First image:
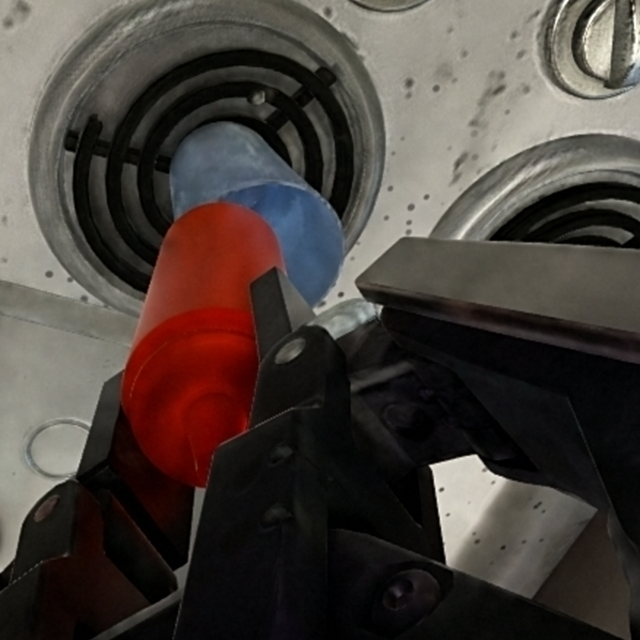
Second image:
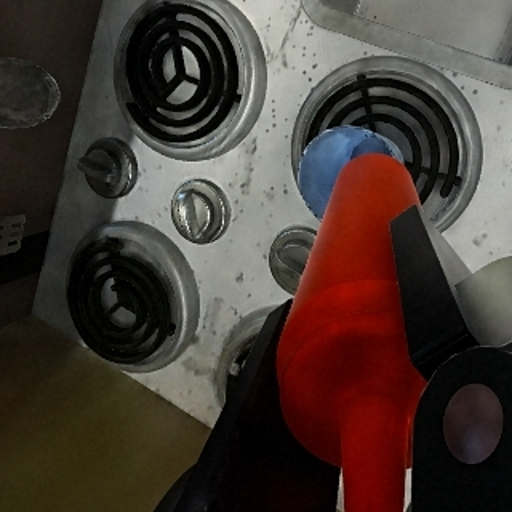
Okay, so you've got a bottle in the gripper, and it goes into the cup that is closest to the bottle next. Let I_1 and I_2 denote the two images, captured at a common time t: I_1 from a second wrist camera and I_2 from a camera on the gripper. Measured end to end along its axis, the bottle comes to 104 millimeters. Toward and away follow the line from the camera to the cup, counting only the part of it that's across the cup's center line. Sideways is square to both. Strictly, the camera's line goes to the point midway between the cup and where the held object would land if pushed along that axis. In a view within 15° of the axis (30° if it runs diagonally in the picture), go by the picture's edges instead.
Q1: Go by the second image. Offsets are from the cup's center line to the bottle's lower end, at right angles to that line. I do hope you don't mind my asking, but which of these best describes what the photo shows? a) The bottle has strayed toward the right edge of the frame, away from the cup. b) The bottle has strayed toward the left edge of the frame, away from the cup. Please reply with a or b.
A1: a
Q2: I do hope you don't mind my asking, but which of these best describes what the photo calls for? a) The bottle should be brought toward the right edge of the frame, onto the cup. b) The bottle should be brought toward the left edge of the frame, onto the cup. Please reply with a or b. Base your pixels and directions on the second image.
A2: b
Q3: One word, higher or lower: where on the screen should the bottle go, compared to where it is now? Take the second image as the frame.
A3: higher
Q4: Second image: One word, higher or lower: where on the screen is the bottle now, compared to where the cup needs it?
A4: lower
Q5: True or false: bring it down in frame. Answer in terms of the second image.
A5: False
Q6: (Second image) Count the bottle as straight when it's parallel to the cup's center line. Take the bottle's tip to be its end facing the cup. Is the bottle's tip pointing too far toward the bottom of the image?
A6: No
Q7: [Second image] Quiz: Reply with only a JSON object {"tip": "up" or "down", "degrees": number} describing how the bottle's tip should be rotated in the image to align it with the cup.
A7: {"tip": "down", "degrees": 10}
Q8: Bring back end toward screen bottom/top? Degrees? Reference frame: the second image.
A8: Toward screen top, 10°
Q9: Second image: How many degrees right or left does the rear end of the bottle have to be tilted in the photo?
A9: 11° left.
